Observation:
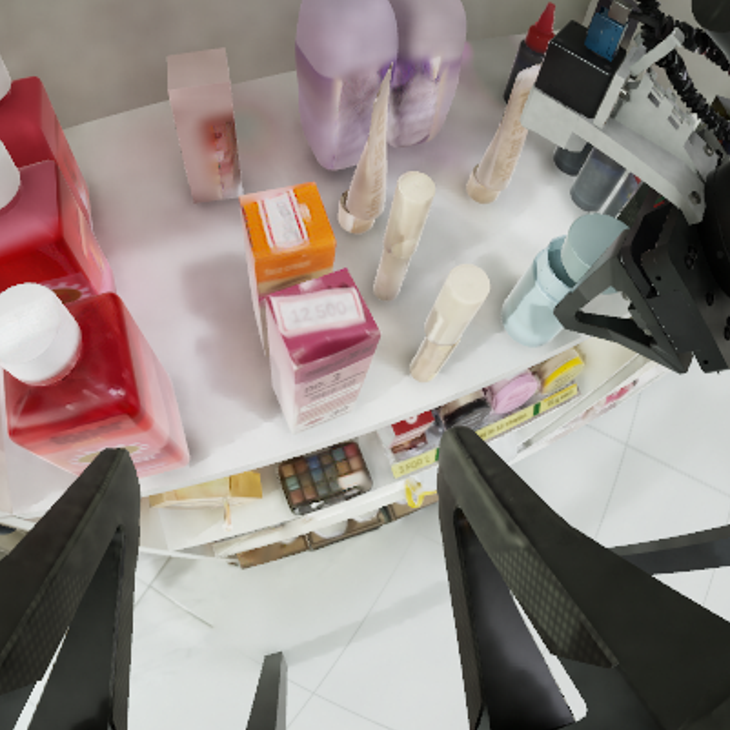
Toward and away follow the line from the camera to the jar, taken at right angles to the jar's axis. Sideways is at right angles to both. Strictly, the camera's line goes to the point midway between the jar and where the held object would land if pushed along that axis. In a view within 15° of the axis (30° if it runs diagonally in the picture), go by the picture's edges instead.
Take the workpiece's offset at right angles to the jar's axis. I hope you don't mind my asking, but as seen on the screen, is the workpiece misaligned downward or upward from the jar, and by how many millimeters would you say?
Downward, 10 mm
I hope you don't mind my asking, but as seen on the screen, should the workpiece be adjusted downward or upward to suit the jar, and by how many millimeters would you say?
Upward, 10 mm
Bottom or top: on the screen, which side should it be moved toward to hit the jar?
top
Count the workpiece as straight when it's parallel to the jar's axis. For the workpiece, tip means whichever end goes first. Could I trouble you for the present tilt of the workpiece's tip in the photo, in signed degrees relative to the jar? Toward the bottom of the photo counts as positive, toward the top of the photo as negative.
+10°
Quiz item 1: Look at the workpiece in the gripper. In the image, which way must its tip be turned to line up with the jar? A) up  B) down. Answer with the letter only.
A
